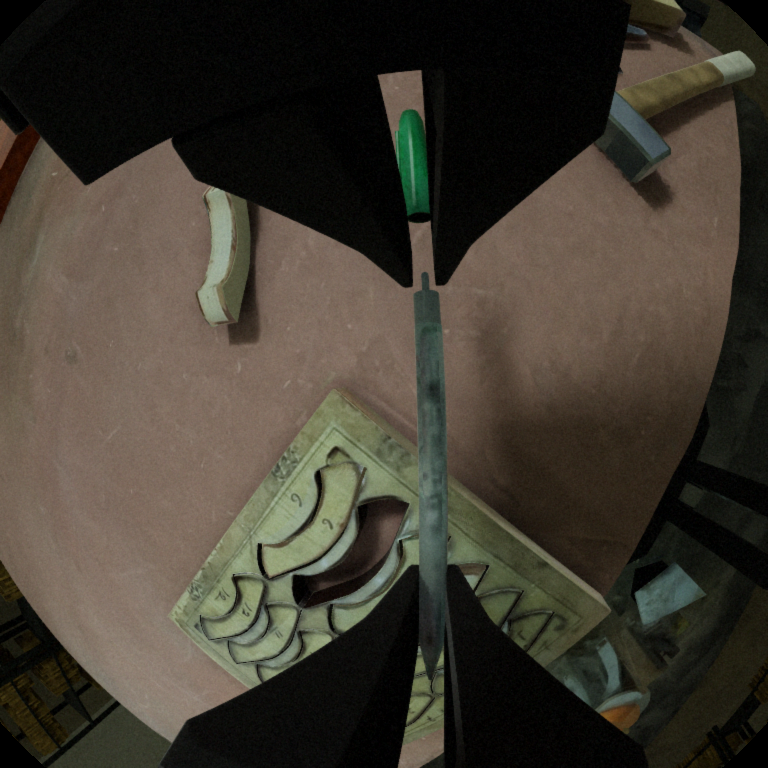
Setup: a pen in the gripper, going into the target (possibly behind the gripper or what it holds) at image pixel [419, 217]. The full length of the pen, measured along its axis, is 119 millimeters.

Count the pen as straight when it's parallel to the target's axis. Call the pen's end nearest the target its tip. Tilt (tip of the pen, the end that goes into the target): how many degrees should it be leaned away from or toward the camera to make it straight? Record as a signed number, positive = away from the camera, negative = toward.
-11°
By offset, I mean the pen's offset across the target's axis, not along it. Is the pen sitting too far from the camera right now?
No
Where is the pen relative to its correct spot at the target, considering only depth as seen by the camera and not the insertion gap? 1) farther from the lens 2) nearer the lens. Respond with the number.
2
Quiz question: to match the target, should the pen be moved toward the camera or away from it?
Away from it
